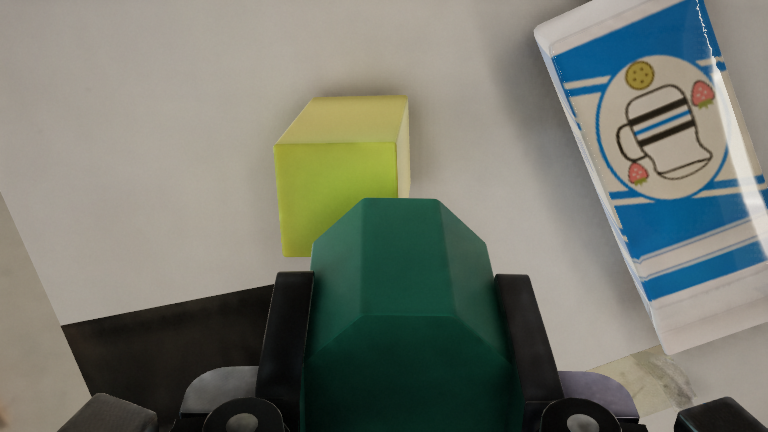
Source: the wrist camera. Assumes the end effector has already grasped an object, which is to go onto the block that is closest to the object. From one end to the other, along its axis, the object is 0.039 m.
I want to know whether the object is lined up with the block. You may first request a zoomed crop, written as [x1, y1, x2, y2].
[120, 2, 550, 432]
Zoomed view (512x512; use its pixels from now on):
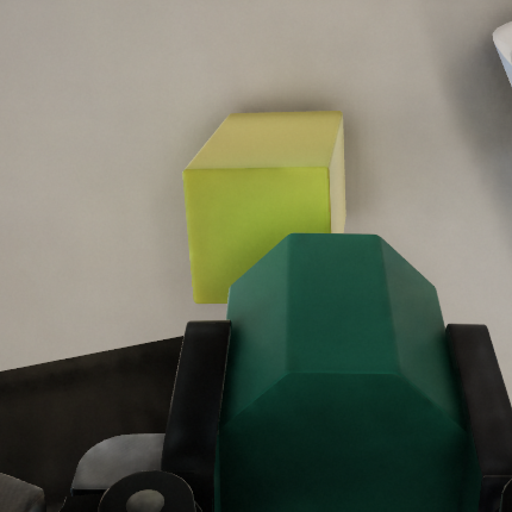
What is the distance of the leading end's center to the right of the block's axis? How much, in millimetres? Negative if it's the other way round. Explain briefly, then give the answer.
Leading end at [333, 321], block at [258, 238]
Gap along the axis ≈ 22.5 mm
Pushed straight on, it lands at [339, 278]
Its miss has a component of 88.0 px right
Scale that way ≈ 4.9 px/mm
Offset = 88.0 / 4.9 = 18.0 mm
So: 18.0
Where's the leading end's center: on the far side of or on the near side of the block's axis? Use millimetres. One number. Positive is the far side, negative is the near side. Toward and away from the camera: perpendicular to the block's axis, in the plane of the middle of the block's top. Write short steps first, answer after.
Leading end at [333, 321], block at [258, 238]
Gap along the axis ≈ 22.5 mm
Pushed straight on, it lands at [339, 278]
Its miss has a component of 17.7 px to the far side
Scale that way ≈ 4.59 px/mm
Offset = 17.7 / 4.59 = 3.9 mm
So: 3.9
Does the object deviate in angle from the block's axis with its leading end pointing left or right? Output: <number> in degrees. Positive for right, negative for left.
-8
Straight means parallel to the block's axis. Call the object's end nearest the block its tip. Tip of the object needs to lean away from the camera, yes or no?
Yes
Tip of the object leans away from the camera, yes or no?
No
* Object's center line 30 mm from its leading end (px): [339, 432]
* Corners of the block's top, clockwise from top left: [180, 169], [329, 166], [334, 304], [191, 305]
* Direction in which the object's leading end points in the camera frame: [-0.02, -0.51, 0.86]
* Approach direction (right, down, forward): [0.07, -0.33, 0.94]
